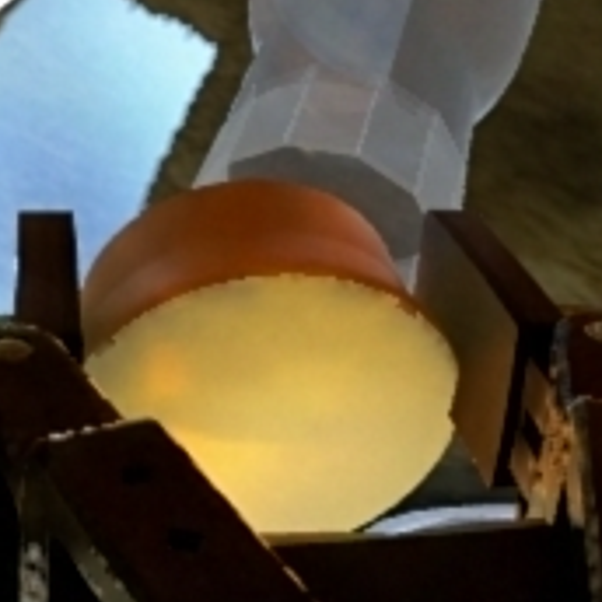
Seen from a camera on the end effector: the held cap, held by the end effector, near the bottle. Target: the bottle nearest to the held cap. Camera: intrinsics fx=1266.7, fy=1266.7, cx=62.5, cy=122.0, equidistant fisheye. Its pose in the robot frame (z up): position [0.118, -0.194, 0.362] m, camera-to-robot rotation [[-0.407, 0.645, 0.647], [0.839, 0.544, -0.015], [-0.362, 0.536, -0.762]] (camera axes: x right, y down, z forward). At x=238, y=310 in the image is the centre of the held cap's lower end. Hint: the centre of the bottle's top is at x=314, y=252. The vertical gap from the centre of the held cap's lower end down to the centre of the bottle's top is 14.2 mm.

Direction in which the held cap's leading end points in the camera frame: [-0.02, -0.53, 0.85]
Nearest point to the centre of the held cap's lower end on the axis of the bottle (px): x=292, y=316

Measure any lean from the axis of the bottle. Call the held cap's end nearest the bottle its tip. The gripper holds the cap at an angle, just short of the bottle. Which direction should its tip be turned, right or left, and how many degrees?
Right, 22 degrees

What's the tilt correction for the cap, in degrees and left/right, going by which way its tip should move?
22° right

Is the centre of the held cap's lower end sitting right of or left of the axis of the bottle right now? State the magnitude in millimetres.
7 mm left

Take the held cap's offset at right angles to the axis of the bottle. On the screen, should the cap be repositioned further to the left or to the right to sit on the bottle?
It should be repositioned further to the right.

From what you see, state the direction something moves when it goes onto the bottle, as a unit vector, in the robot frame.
[0.00, 0.00, -1.00]

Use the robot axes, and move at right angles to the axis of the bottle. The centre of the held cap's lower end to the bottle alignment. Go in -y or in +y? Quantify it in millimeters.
6 mm +y
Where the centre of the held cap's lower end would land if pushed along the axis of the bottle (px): x=263, y=248
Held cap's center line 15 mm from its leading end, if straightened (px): x=208, y=384

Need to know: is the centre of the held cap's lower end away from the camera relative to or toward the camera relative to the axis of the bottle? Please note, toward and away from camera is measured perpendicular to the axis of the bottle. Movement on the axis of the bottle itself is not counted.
Away

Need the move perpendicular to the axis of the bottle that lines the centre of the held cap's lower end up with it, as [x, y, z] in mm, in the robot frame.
[-4.6, 6.3, 0.0]

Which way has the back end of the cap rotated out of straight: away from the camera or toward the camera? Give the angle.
Toward the camera, 7°

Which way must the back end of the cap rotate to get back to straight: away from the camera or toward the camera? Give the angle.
Away from the camera, 7°

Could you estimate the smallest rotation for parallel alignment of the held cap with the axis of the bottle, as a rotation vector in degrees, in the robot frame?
[19, 12, 0]
